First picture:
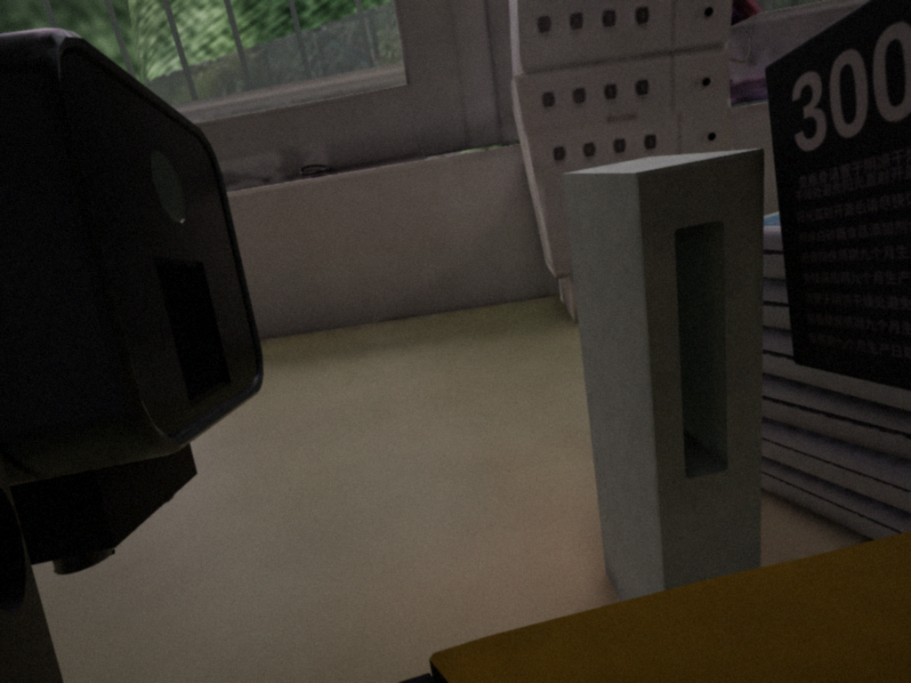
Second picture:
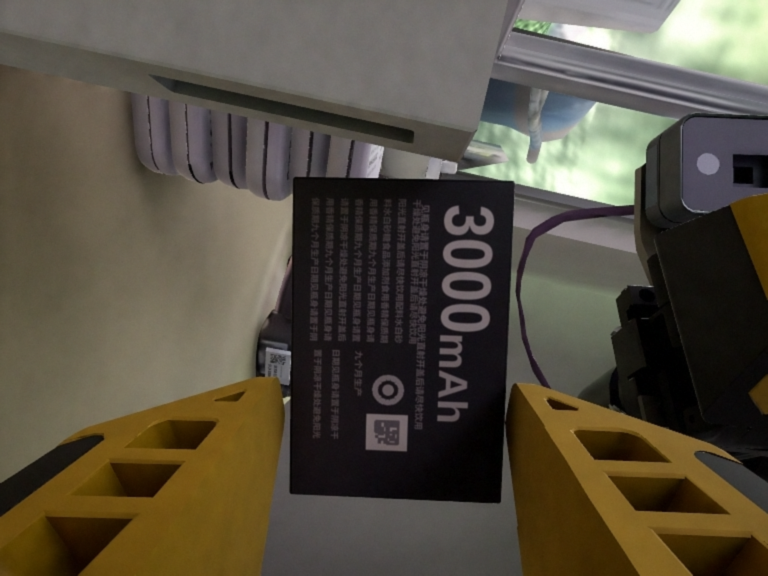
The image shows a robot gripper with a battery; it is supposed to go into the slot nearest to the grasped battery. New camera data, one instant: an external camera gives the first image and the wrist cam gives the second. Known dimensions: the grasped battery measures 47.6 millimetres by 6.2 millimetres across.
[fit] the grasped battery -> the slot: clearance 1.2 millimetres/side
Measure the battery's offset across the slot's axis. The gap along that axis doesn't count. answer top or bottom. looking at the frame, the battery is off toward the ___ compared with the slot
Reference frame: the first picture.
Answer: top

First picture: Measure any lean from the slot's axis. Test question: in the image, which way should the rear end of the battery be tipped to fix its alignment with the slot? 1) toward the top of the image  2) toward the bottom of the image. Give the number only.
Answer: 2

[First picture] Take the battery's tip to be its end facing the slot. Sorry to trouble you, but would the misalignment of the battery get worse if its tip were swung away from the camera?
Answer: Yes

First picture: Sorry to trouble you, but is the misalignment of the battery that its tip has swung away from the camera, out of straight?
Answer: Yes

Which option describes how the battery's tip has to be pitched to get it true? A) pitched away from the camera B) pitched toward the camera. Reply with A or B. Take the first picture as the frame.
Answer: B
